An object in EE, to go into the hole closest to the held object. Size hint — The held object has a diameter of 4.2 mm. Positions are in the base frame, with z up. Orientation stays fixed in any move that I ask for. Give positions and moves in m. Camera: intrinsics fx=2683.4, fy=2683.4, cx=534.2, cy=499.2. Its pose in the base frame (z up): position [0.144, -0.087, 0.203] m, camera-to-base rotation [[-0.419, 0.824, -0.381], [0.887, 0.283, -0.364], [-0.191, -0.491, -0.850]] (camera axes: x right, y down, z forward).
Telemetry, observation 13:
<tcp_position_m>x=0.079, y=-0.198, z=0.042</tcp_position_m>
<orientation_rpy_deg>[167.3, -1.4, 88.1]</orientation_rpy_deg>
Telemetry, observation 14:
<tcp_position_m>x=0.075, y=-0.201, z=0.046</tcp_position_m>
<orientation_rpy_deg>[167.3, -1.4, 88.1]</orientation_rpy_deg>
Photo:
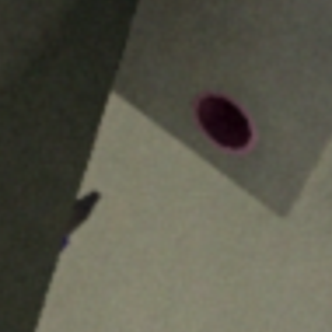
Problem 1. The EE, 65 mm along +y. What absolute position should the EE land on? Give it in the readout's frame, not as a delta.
x=0.075, y=-0.136, z=0.046
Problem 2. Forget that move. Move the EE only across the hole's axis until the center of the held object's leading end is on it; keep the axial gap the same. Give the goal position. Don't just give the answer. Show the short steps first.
Now at x=0.075, y=-0.201, z=0.046
Move by x=-0.001, y=0.006, z=0.002
x: 0.075 - 0.001 = 0.074
y: -0.201 + 0.006 = -0.195
z: 0.046 + 0.002 = 0.048
So: x=0.074, y=-0.195, z=0.048
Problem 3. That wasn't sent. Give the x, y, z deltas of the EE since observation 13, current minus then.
x=-0.004, y=-0.003, z=0.004
